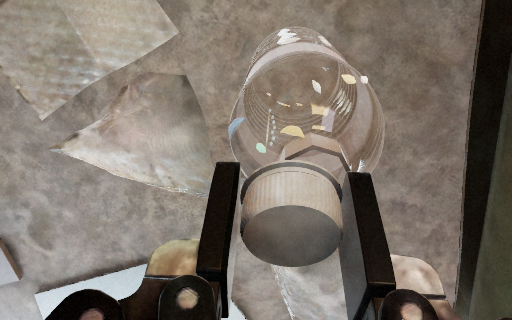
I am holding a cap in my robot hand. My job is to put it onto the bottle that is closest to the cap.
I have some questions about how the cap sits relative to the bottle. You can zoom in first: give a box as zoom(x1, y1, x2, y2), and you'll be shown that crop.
zoom(170, 80, 410, 320)
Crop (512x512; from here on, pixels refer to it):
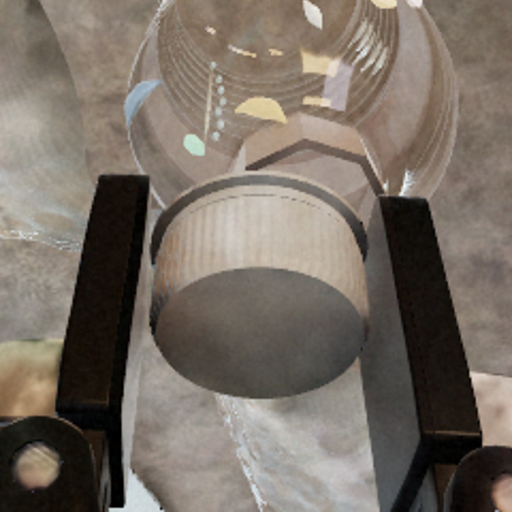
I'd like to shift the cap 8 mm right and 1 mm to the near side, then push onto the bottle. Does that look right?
Not yet. Swing the cap's tail end 3° right and 18° to the near side, pivoting on its leading end. Then make that move, and push it straight on.
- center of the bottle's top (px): x=309, y=216
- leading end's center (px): x=258, y=250
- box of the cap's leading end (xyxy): [151, 168, 367, 320]
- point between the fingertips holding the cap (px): x=258, y=231
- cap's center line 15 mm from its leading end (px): x=259, y=334
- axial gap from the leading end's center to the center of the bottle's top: 7 mm
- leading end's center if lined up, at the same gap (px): x=313, y=237
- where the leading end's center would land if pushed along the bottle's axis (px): x=256, y=228
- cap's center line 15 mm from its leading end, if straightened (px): x=261, y=305
